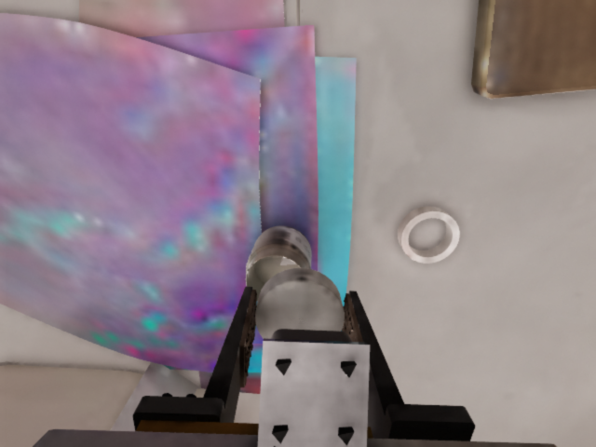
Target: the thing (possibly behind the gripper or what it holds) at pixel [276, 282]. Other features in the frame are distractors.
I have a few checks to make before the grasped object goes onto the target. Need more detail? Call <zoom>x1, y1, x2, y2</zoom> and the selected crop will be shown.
<zoom>190, 150, 420, 380</zoom>
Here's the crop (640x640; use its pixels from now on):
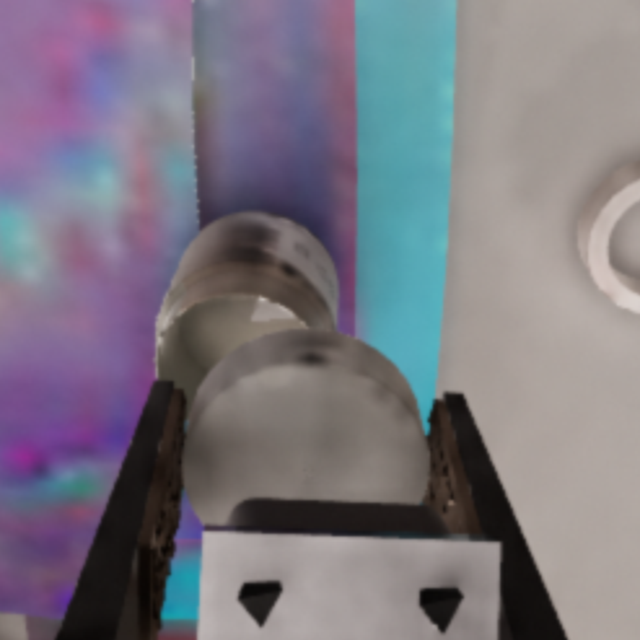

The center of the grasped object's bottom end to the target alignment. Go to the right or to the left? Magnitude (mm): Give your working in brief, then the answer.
Leading end at (305, 429), target at (239, 369)
Gap along the axis ≈ 40.6 mm
Pushed straight on, it lands at (312, 335)
Its miss has a component of 66.8 px to the right
Scale that way ≈ 3.85 px/mm
Offset = 66.8 / 3.85 = 17.4 mm
=> left, 17.4 mm

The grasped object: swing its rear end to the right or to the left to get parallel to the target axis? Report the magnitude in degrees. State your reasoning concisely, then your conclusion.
Leading end at (305, 429)
10 mm back along its center line: (305, 457)
If it were straight, that would be at (302, 458)
The difference has a component of 2.8 px to the right
At about 4.9 px/mm, that's 2.8 / 4.9 = 0.6 mm
Its rear end leans asin(0.6 / 10) = 3° that way, so its leading end points to the left
=> left, 3°

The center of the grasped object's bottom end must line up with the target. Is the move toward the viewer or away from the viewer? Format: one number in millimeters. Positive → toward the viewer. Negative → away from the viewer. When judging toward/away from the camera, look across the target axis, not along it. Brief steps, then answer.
Leading end at (305, 429), target at (239, 369)
Gap along the axis ≈ 40.6 mm
Pushed straight on, it lands at (312, 335)
Its miss has a component of 44.2 px toward the viewer
Scale that way ≈ 3.35 px/mm
Offset = 44.2 / 3.35 = 13.2 mm
=> -13.2
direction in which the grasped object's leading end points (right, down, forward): [-0.01, -0.34, 0.94]
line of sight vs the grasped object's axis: 34°
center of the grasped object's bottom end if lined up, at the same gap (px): (218, 467)
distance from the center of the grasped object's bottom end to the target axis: 21.8 mm
